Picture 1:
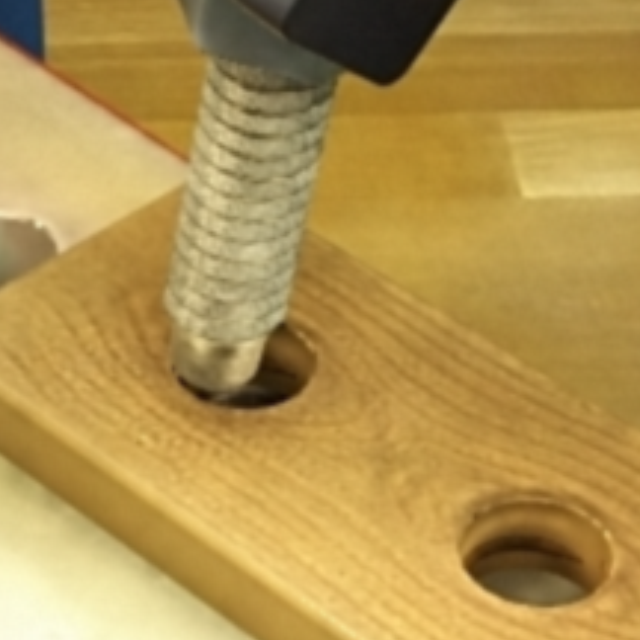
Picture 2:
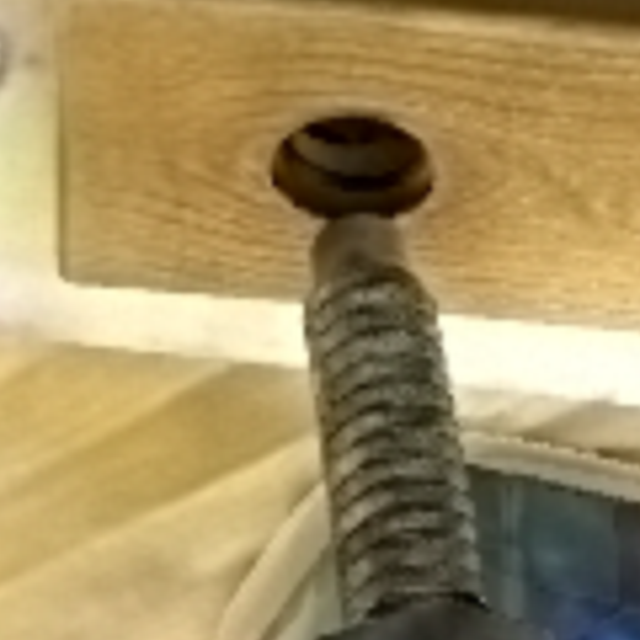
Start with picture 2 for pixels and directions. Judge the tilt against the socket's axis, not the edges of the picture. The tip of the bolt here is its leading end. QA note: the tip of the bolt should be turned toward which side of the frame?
Right
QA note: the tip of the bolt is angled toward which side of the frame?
Left
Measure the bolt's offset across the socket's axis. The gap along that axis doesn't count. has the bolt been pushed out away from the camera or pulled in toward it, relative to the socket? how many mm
pushed out away from the camera, 5 mm
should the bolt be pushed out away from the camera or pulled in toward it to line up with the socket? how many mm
pulled in toward the camera, 5 mm
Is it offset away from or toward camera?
Away
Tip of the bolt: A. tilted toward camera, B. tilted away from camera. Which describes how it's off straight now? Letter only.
B
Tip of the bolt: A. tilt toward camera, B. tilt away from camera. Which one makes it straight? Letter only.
A
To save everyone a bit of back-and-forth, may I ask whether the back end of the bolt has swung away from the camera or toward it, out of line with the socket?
Toward
